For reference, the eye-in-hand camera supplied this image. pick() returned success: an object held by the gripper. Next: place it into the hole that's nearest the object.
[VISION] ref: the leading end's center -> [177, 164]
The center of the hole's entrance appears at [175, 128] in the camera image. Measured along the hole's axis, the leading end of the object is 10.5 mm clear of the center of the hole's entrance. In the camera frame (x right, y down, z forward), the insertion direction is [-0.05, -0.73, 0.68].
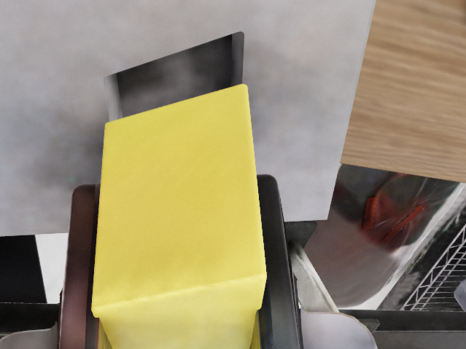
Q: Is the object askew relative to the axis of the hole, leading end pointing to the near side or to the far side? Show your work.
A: Leading end at [177, 164]
30 mm back along its center line: [181, 298]
If it were straight, that would be at [182, 288]
The difference has a component of 10.5 px to the far side
At about 2.93 px/mm, that's 10.5 / 2.93 = 3.6 mm
Its rear end leans asin(3.6 / 30) = 7° that way, so its leading end points to the near side
Final answer: near side
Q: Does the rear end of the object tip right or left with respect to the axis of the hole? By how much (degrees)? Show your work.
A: Leading end at [177, 164]
30 mm back along its center line: [181, 298]
If it were straight, that would be at [182, 288]
The difference has a component of 1.0 px left
At about 5.59 px/mm, that's 1.0 / 5.59 = 0.2 mm
Its rear end leans asin(0.2 / 30) = 0° that way
Final answer: 0°
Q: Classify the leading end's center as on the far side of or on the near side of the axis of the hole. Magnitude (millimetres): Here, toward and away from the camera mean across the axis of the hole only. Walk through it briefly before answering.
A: Leading end at [177, 164], hole at [175, 128]
Gap along the axis ≈ 10.5 mm
Pushed straight in, it lands at [176, 129]
Its miss has a component of 1.4 px to the far side
Scale that way ≈ 3.26 px/mm
Offset = 1.4 / 3.26 = 0.4 mm
Final answer: 0.4 mm to the far side
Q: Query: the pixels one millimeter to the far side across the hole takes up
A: 3.3
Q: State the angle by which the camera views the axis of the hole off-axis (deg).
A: 44
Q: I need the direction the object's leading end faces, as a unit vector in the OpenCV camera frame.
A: [-0.05, -0.81, 0.58]
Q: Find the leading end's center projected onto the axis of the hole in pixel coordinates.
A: [177, 163]
